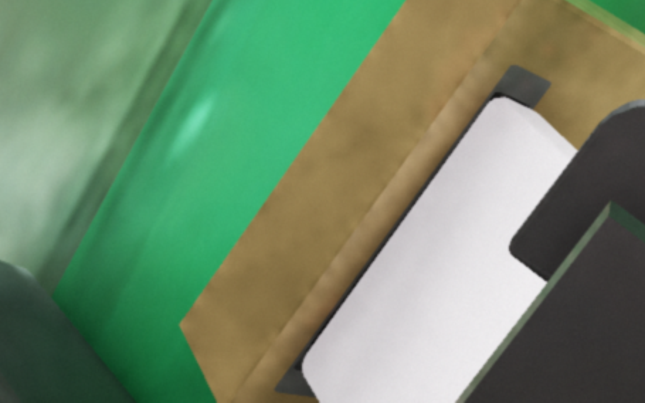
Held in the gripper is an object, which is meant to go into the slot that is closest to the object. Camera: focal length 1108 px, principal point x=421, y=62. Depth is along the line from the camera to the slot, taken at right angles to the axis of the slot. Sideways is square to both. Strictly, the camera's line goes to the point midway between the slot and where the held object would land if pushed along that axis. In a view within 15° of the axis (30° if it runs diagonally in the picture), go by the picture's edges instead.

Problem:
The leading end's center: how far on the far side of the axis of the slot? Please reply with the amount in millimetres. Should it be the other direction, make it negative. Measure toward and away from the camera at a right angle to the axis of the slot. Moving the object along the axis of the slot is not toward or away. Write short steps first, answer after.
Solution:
Leading end at x=409, y=236, slot at x=410, y=239
Gap along the axis ≈ 0.7 mm
Pushed straight in, it lands at x=408, y=233
Its miss has a component of 5.9 px to the near side
Scale that way ≈ 3.23 px/mm
Offset = 5.9 / 3.23 = 1.8 mm
=> -1.8

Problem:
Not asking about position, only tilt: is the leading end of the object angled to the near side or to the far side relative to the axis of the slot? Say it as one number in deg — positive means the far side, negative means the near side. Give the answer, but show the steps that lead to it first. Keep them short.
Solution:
If it were straight, the object would be seen about 52° from end-on
It's seen about 52° from end-on
Its rear end leans 52 - 52 = 0°
=> 0

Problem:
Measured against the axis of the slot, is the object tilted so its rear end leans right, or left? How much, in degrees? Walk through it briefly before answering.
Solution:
Leading end at x=409, y=236
20 mm back along its center line: x=464, y=305
If it were straight, that would be at x=463, y=306
The difference has a component of 1.4 px right
At about 5.62 px/mm, that's 1.4 / 5.62 = 0.2 mm
Its rear end leans asin(0.2 / 20) = 1° that way, so its leading end points left
=> right, 1°
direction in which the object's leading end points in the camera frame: [-0.50, -0.51, 0.70]
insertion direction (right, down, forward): [-0.49, -0.52, 0.70]
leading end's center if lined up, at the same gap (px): x=411, y=241
